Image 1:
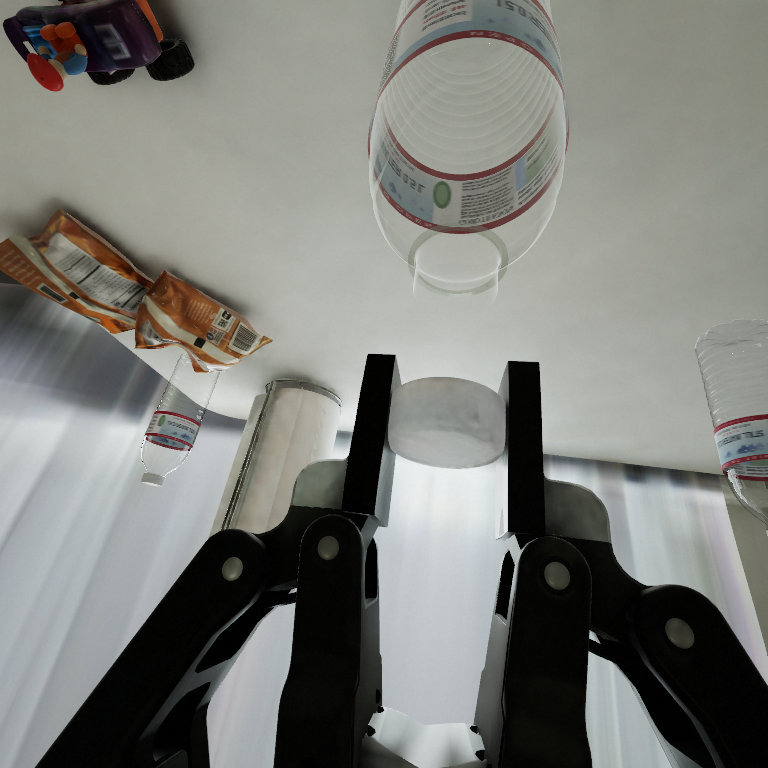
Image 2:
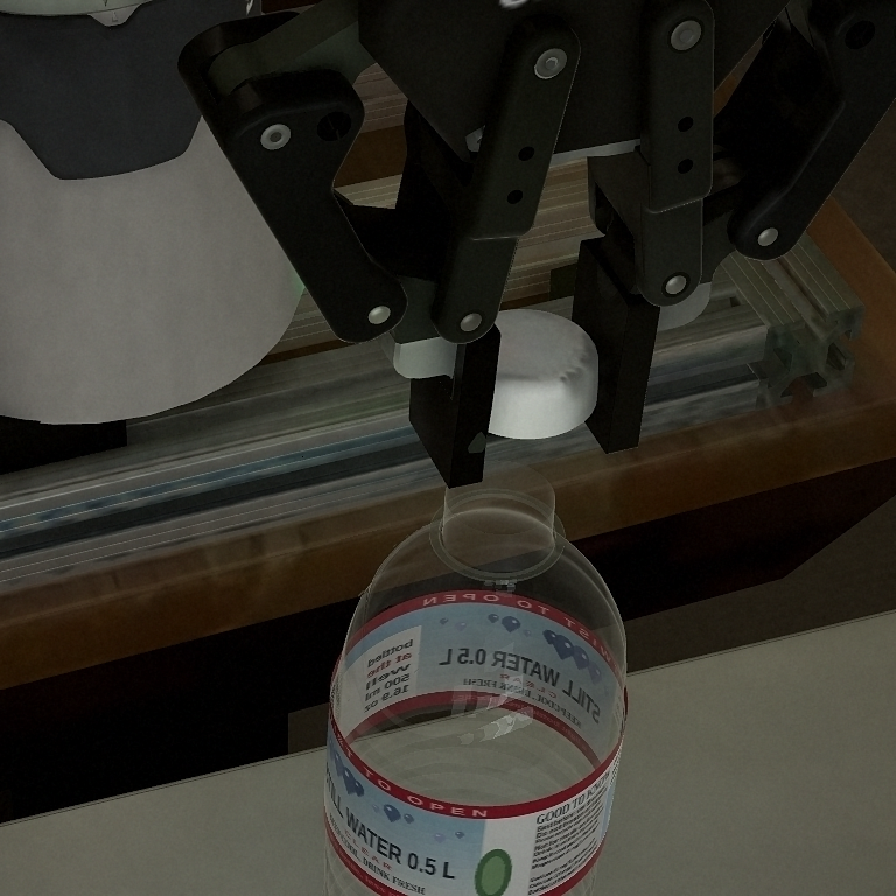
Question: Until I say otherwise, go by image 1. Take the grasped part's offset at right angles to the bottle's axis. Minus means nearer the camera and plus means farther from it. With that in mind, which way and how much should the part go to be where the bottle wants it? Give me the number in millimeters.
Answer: -5.7 mm
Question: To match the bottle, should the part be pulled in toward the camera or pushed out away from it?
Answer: Pulled in
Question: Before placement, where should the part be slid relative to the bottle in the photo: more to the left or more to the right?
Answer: It should be slid more to the left.
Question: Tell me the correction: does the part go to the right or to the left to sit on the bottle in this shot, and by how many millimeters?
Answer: To the left, 0.6 millimeters
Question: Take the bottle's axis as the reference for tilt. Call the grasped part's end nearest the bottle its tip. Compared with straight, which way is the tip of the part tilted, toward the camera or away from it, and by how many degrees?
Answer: Away from the camera, 3°
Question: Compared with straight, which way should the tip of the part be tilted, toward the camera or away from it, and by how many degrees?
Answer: Toward the camera, 3°
